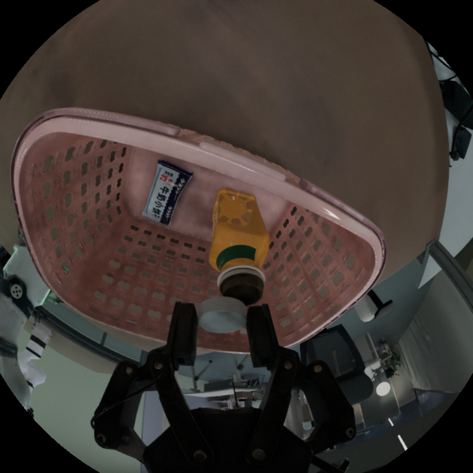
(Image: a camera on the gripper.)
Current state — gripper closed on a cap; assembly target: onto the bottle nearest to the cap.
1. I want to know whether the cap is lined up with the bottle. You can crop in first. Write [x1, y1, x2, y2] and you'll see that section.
[160, 230, 280, 350]
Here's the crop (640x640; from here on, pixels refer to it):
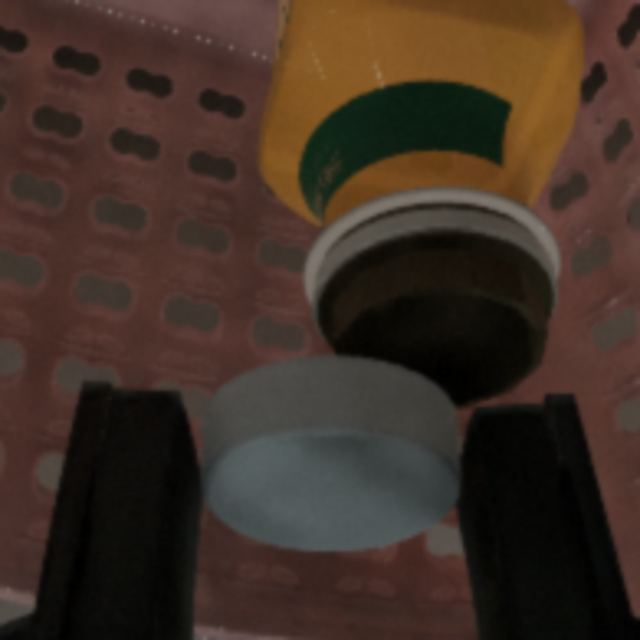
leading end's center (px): (329, 428)
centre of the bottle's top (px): (440, 355)
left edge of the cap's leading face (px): (203, 431)
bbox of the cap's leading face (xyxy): [202, 354, 457, 488]
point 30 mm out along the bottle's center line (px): (457, 529)
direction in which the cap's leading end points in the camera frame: [-0.07, -0.58, 0.81]
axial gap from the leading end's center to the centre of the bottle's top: 8.6 mm
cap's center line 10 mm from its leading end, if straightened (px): (330, 484)
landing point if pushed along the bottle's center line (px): (329, 382)

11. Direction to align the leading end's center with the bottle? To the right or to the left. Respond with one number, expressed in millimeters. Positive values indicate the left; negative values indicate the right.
-17.5

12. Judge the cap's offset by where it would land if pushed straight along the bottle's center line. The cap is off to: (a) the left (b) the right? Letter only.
a

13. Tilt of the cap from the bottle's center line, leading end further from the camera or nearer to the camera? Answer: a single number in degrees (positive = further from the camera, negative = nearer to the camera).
1

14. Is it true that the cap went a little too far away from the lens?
Yes

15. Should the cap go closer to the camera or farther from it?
Closer

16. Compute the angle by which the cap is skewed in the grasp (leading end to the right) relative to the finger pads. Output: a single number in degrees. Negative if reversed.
-1
